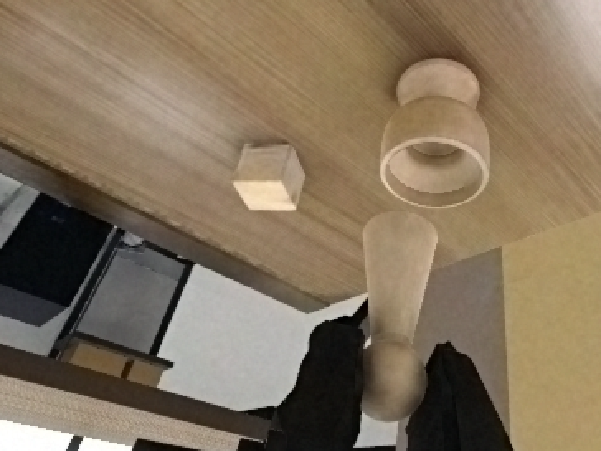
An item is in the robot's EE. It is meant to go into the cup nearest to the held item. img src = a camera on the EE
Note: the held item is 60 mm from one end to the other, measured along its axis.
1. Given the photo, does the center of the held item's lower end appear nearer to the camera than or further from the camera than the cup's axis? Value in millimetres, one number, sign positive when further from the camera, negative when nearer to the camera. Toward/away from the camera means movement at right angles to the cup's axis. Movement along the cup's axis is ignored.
-23.7
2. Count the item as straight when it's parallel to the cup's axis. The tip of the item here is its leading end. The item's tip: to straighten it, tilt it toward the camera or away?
Toward, by 8.0°.
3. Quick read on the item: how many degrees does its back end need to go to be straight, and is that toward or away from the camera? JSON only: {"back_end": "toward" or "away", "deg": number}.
{"back_end": "away", "deg": 8.0}
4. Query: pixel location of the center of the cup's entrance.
(433, 176)
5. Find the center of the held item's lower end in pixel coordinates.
(400, 235)
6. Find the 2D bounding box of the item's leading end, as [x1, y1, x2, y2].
[363, 210, 437, 259]
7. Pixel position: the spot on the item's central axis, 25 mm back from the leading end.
(394, 299)
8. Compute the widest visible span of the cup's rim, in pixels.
97
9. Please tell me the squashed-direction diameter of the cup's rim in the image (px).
63
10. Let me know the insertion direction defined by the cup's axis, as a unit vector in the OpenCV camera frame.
[0.10, -0.80, 0.59]
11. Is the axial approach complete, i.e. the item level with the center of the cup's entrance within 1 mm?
no
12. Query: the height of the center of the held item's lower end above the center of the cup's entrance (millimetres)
47.2
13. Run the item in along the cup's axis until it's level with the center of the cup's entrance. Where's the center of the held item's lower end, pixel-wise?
(410, 135)
